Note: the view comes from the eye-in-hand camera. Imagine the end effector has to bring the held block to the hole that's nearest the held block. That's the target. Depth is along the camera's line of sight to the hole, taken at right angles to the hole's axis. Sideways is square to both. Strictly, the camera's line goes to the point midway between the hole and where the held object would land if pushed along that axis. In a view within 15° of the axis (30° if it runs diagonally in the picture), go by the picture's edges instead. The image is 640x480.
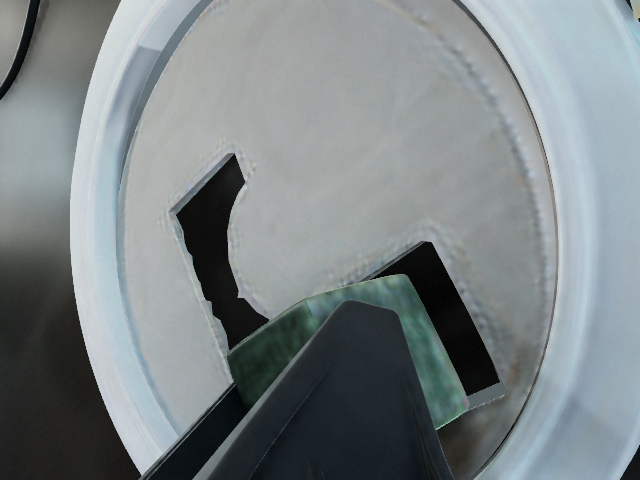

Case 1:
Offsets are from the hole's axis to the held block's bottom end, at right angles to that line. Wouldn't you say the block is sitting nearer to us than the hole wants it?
No

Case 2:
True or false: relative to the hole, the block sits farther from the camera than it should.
True

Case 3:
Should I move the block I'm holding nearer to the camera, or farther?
I should move it nearer.

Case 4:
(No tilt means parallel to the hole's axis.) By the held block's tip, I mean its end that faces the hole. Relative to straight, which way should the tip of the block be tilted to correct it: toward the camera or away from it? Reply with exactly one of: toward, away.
away

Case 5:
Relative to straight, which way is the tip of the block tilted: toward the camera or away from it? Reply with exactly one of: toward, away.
toward

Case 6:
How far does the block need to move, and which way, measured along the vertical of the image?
2 mm toward the top

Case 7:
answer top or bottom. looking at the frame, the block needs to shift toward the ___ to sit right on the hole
top
